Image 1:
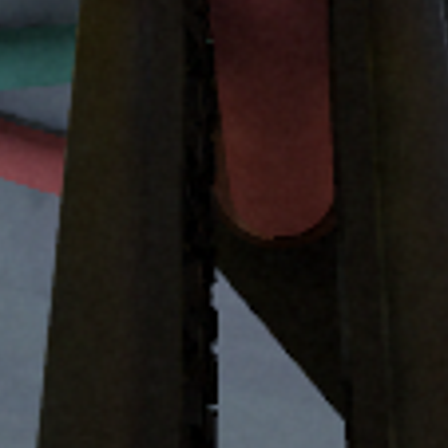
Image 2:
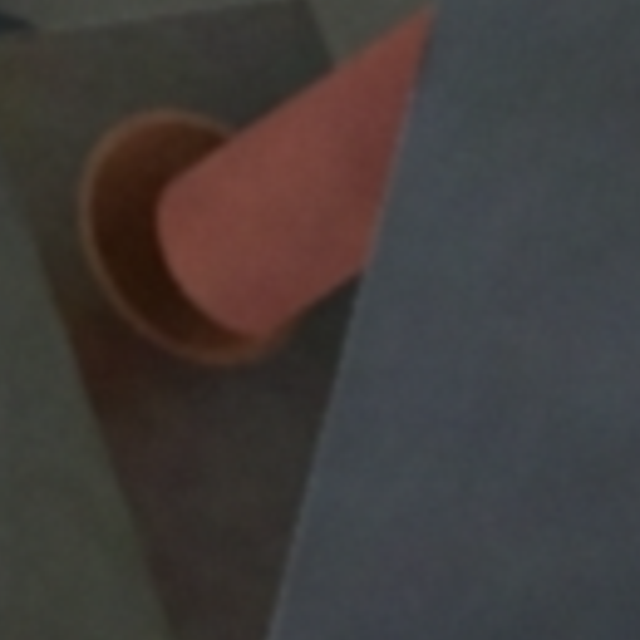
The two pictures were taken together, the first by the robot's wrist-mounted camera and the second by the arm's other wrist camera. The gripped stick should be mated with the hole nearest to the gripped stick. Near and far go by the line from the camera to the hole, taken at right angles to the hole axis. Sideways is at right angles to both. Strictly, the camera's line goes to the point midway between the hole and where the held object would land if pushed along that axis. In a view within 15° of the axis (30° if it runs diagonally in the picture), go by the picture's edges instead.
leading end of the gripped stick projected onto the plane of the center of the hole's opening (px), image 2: [194, 274]
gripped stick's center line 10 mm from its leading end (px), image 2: [333, 179]
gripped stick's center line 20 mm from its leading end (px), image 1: [276, 104]
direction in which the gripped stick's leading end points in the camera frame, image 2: [-0.66, 0.54, 0.52]

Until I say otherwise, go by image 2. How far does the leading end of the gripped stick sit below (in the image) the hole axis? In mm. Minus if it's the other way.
1.8

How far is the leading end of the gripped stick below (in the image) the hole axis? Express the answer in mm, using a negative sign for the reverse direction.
1.8
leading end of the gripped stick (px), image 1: [282, 186]

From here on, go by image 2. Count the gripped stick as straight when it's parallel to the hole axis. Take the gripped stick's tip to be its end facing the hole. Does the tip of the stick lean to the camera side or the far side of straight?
It leans to the camera side, by 15°.

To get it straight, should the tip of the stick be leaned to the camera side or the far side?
Lean it 15° to the far side.
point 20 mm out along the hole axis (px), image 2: [372, 103]

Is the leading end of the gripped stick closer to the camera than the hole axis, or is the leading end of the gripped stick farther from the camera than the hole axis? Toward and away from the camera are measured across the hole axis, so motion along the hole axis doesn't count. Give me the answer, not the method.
closer
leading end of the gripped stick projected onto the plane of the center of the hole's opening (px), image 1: [288, 191]
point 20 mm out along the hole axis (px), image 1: [240, 129]
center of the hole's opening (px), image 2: [197, 235]
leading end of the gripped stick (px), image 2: [219, 256]
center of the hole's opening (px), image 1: [282, 165]
